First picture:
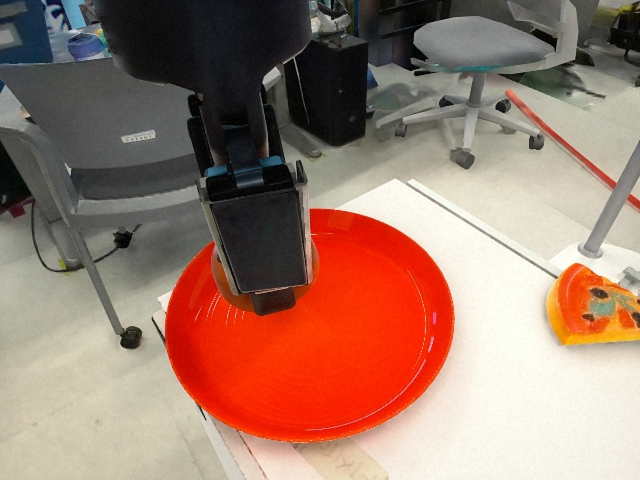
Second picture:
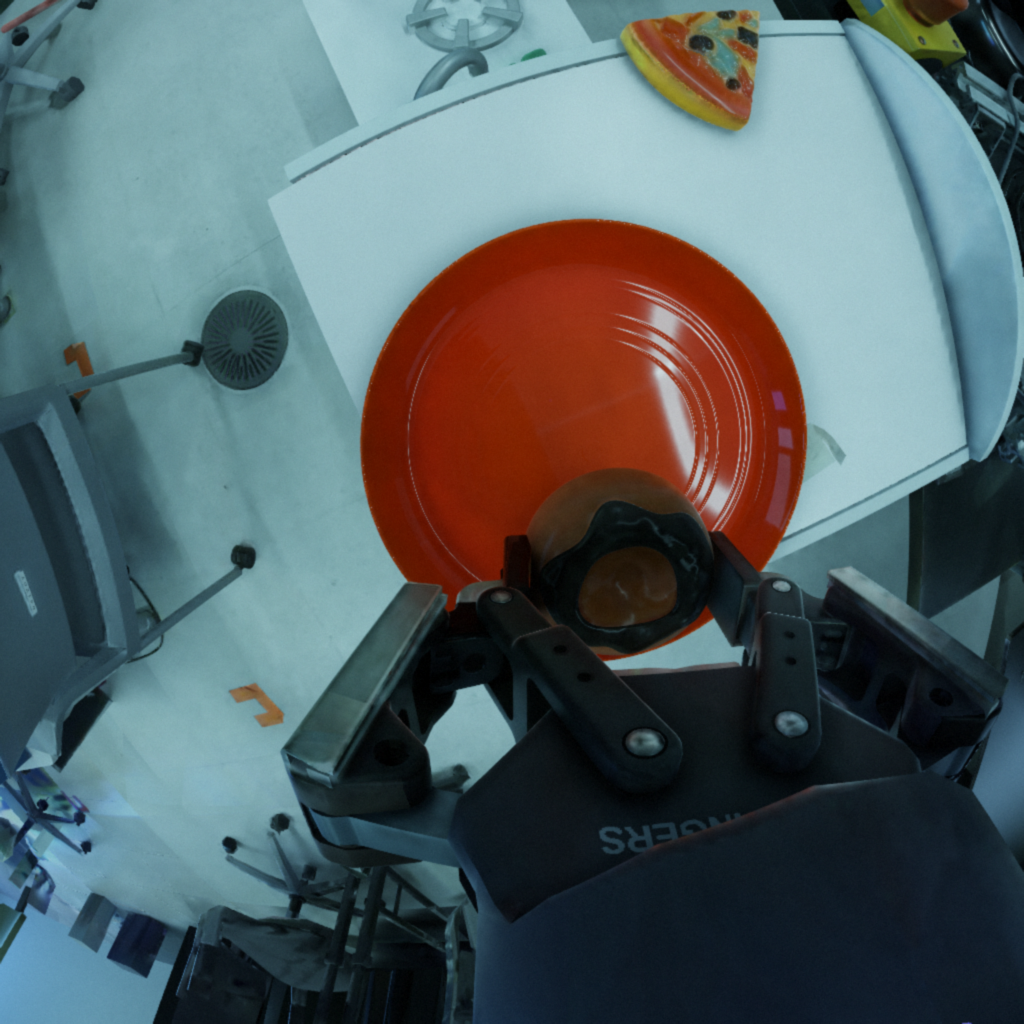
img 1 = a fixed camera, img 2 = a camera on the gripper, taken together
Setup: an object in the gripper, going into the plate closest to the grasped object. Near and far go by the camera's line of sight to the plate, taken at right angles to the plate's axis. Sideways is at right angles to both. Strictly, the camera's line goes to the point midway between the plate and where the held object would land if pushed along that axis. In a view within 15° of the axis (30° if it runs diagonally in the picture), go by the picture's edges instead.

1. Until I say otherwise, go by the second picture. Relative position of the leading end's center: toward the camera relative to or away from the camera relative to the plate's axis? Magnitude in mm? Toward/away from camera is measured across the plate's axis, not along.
away, 20 mm
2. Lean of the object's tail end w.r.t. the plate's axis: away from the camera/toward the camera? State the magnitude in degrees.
away, 4.5°
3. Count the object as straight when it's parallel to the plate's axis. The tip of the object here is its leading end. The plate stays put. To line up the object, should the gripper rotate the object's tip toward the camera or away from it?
Rotate the tip 4.5° away from the camera.
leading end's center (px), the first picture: [268, 271]
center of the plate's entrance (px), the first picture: [310, 298]
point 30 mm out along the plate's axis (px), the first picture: [308, 265]
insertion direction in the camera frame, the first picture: [0.04, 0.74, 0.68]
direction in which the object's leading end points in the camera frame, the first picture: [0.11, 0.71, 0.70]
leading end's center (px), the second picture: [612, 551]
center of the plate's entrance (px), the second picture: [601, 459]
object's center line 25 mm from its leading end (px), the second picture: [628, 592]
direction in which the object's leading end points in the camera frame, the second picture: [-0.02, -0.41, 0.91]
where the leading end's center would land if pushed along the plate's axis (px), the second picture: [597, 519]
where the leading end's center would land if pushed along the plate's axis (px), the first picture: [274, 305]
